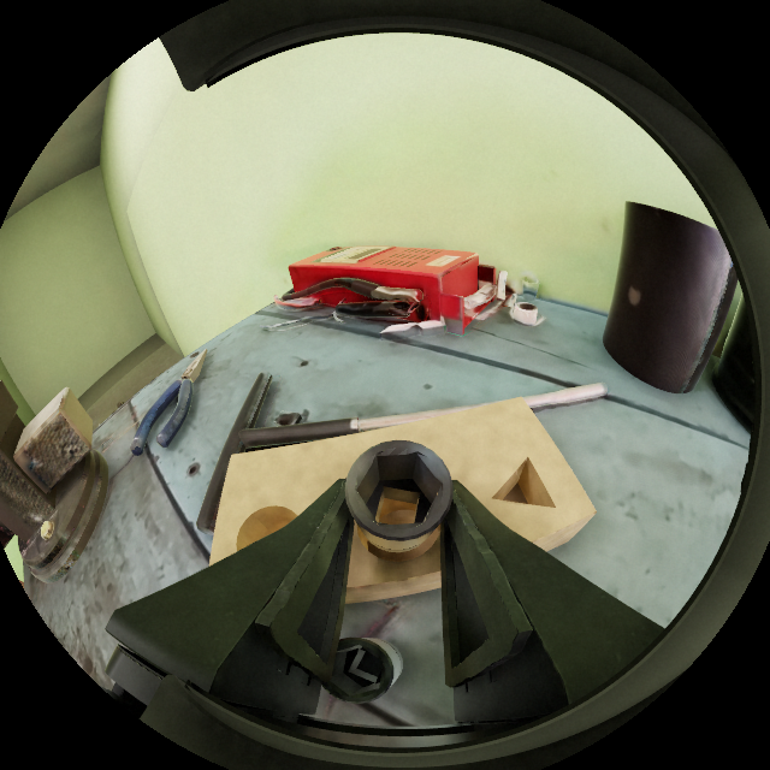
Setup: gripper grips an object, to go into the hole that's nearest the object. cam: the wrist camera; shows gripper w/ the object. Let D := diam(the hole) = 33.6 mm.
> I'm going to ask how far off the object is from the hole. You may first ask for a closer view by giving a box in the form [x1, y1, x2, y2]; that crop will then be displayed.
[300, 360, 520, 580]
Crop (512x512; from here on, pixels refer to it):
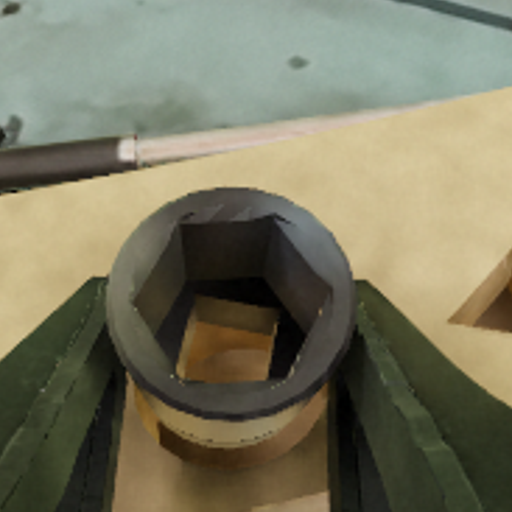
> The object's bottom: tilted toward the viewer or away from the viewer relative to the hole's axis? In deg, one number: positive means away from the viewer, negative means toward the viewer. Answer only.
14
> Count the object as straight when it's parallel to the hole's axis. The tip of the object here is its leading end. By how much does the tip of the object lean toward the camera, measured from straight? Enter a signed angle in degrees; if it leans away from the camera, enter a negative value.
-14°
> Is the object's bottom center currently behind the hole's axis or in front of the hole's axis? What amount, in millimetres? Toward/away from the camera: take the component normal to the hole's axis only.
0.3 mm in front
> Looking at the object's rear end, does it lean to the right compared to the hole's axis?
Yes
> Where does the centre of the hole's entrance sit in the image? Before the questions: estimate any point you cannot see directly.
(230, 377)
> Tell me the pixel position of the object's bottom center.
(226, 364)
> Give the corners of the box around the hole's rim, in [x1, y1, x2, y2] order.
[133, 295, 328, 469]
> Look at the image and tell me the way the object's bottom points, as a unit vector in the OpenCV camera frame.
[0.02, 0.62, 0.79]
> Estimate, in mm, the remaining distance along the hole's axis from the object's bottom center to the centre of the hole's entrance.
6.3 mm
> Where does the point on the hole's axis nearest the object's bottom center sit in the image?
(226, 362)
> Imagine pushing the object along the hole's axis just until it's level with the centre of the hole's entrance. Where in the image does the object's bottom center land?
(230, 379)
